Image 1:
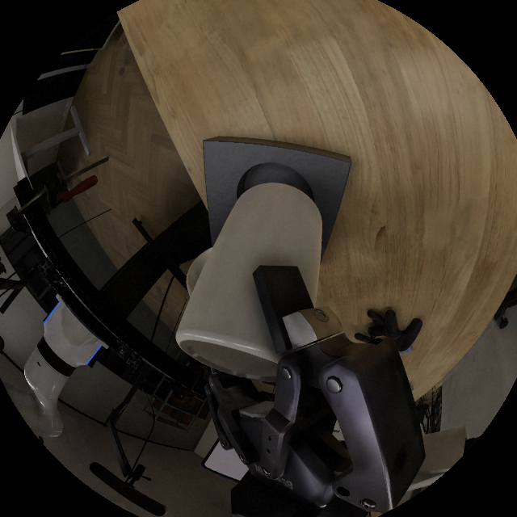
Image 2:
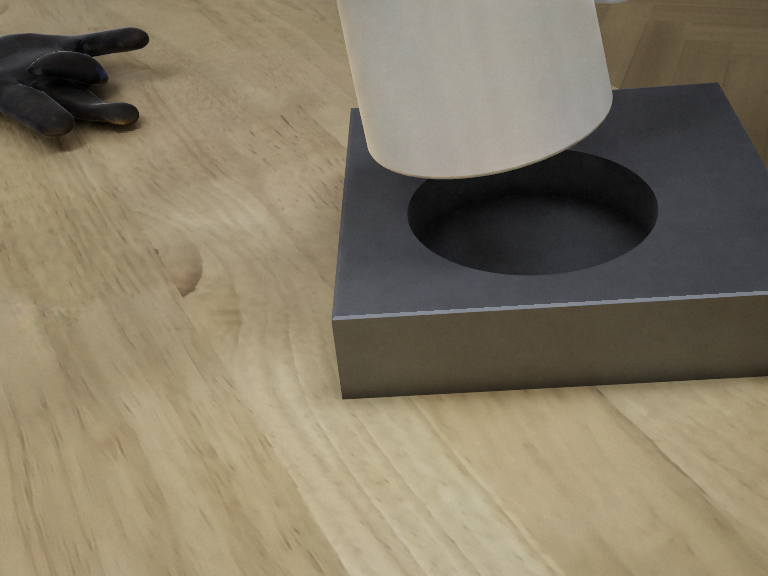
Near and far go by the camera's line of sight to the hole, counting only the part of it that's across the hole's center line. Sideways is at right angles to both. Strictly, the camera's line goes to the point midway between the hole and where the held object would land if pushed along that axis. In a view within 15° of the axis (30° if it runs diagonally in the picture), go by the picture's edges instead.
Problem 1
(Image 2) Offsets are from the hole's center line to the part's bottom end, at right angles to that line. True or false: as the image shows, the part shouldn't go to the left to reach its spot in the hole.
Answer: True

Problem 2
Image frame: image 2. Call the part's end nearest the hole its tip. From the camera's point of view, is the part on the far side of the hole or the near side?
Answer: The far side

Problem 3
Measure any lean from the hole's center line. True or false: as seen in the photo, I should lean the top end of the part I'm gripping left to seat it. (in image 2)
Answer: False

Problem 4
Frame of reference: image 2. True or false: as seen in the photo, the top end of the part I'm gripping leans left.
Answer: True

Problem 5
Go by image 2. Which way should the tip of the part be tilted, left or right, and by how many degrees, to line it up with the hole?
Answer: Left, 8.8 degrees
